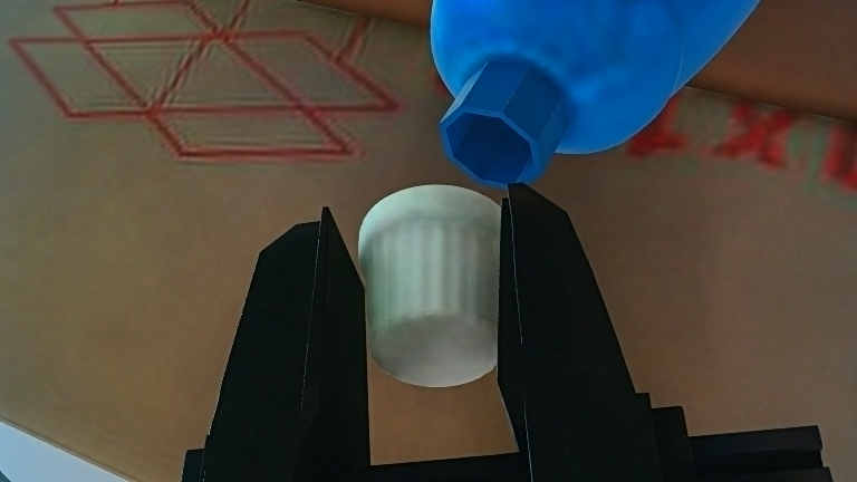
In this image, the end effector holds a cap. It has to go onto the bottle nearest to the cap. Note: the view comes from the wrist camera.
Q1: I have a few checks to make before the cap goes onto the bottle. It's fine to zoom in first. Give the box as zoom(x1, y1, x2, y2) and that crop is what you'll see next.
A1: zoom(270, 0, 650, 380)
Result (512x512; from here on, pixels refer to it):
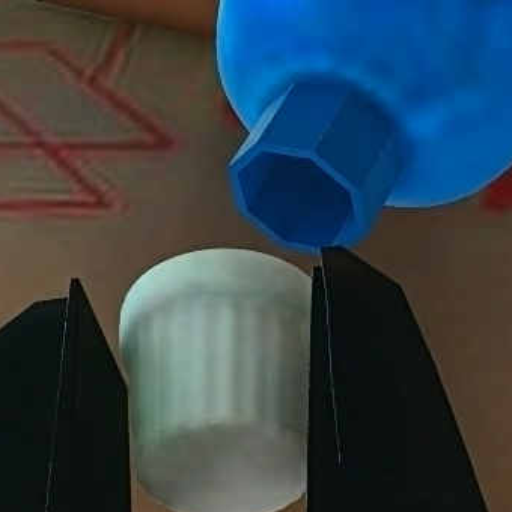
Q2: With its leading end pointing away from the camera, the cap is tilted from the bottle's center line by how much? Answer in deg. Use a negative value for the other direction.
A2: 13
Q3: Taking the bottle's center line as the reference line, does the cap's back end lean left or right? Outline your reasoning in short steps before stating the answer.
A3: Leading end at [225, 317]
20 mm back along its center line: [225, 447]
If it were straight, that would be at [150, 440]
The difference has a component of 66.8 px right
At about 8.71 px/mm, that's 66.8 / 8.71 = 7.7 mm
Its back end leans asin(7.7 / 20) = 23° that way, so its leading end points left
Answer: Right
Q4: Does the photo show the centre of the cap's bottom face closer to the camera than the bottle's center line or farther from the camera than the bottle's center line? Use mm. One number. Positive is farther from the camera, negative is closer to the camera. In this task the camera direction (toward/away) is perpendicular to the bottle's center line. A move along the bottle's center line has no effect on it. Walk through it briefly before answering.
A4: Leading end at [225, 317], bottle at [296, 201]
Gap along the axis ≈ 21.5 mm
Pushed straight on, it lands at [295, 201]
Its miss has a component of 0.5 px farther from the camera
Scale that way ≈ 4.76 px/mm
Offset = 0.5 / 4.76 = 0.1 mm
Answer: 0.1
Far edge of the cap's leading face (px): [196, 380]
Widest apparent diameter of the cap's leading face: 209 px
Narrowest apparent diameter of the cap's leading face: 138 px
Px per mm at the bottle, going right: 7.5
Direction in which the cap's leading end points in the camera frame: [0.01, -0.75, 0.66]
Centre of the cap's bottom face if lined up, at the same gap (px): [226, 317]
